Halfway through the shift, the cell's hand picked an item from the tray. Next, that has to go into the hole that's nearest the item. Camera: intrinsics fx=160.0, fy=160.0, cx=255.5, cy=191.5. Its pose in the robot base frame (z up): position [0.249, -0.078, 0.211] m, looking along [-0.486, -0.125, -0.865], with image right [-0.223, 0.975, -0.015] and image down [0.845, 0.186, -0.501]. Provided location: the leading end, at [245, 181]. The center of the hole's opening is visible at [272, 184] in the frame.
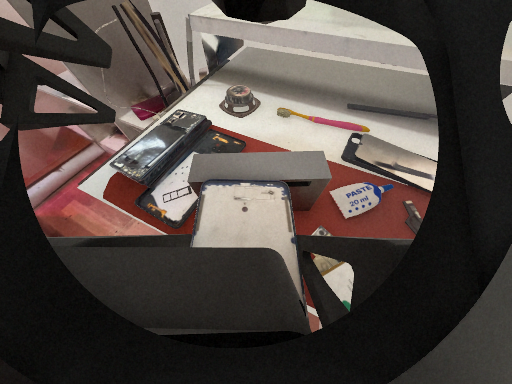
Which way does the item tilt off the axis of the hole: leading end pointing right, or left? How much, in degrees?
0°
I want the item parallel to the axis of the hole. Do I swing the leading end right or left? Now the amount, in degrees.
0°
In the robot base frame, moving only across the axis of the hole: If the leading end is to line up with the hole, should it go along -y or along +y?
+y
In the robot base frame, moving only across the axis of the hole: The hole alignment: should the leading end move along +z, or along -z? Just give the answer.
-z
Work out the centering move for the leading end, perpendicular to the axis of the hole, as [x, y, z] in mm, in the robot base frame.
[-6.3, 24.8, -16.3]
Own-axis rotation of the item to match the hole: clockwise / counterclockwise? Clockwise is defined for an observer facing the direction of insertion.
Counterclockwise
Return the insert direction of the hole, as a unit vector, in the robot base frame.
[-0.97, -0.24, 0.00]
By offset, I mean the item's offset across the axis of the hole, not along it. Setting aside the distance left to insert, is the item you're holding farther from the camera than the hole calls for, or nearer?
Nearer
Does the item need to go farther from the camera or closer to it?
Farther from the camera, by 17.0 mm.
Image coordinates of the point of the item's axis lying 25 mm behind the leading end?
[245, 206]
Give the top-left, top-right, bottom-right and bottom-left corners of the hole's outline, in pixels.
[233, 183], [312, 181], [309, 186], [234, 188]
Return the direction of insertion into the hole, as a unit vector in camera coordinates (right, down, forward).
[-0.02, -0.86, 0.50]
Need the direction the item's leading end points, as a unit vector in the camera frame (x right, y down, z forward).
[-0.02, -0.86, 0.51]
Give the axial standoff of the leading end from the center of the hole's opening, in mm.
6.3
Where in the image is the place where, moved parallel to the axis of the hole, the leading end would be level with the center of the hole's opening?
[246, 176]
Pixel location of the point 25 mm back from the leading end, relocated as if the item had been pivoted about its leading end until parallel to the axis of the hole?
[245, 206]
